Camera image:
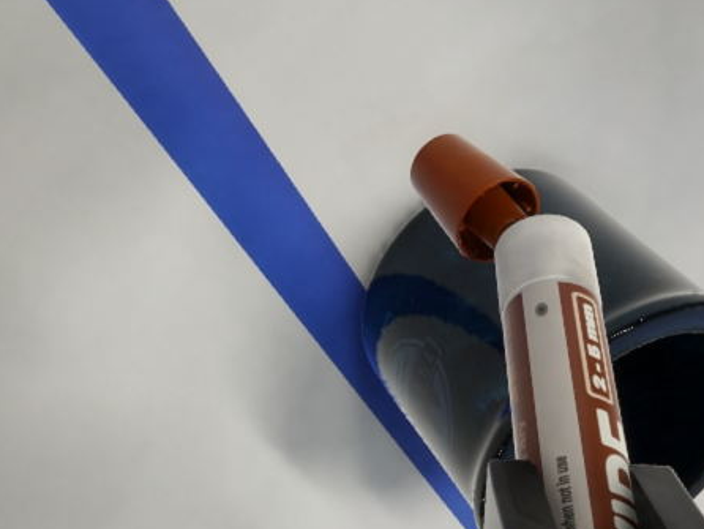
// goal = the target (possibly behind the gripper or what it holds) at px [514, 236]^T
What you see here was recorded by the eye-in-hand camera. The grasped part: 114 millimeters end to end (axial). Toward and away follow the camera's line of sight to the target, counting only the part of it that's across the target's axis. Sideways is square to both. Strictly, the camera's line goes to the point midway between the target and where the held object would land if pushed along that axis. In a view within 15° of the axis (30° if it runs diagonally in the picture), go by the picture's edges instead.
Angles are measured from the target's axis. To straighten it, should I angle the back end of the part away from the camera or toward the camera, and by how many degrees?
Away from the camera, 12.0 degrees
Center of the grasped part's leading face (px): (542, 250)
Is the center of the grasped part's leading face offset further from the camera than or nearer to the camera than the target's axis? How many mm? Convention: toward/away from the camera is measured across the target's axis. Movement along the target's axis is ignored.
Further, 1 mm
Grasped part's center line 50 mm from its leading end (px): (572, 469)
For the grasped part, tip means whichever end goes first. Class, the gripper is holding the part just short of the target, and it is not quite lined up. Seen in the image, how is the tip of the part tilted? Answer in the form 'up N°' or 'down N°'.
up 25.2°
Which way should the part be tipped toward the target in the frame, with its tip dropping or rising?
dropping
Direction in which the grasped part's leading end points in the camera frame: [-0.01, -0.77, 0.63]
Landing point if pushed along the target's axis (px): (522, 231)
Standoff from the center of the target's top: 7 mm
